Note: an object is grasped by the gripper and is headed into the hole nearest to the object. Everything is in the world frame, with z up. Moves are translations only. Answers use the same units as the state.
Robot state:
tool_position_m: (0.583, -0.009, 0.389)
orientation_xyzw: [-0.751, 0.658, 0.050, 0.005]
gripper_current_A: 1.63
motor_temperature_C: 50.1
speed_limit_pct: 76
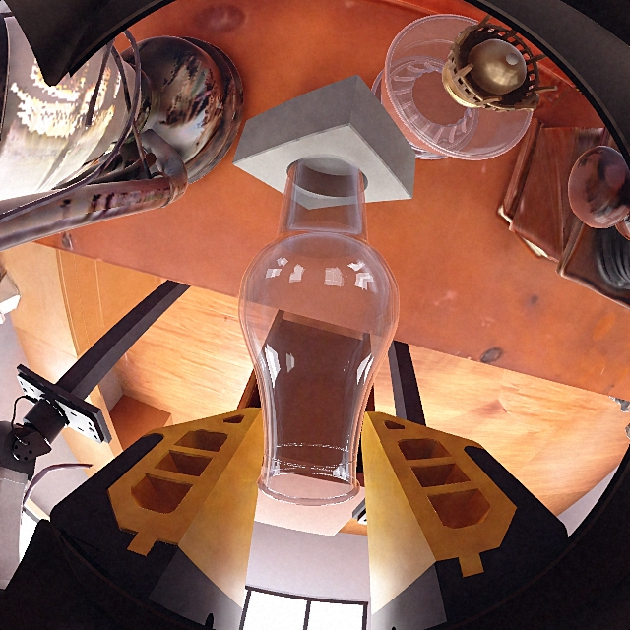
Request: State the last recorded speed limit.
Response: 76%
